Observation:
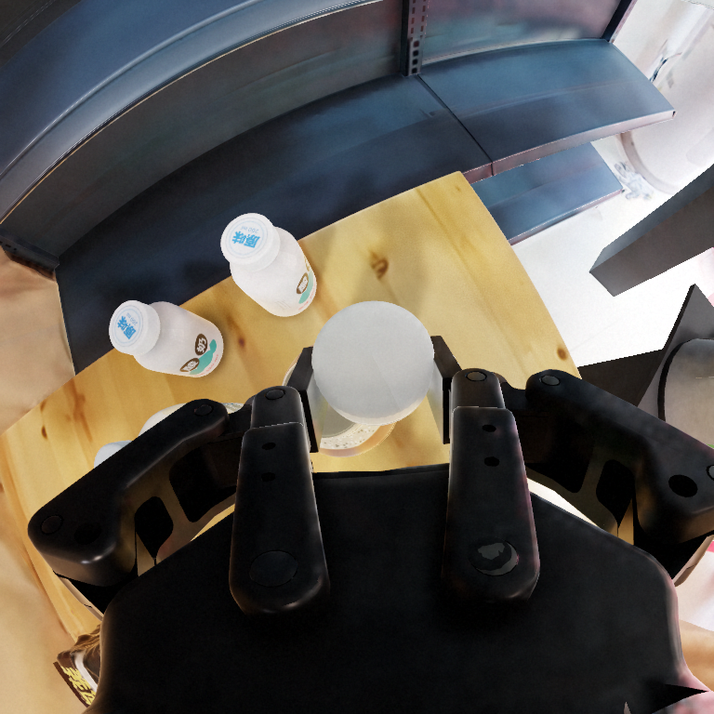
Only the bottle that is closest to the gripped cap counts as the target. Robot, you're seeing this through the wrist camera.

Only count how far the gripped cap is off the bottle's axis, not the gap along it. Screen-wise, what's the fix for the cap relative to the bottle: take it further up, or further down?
Take it further down on the screen.

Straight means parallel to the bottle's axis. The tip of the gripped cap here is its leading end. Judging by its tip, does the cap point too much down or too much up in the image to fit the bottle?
down

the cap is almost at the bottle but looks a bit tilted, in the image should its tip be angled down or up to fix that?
its tip should be angled up.

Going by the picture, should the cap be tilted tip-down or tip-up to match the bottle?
tip-up

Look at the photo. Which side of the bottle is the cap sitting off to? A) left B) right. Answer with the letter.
B

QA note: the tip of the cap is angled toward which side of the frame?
Right
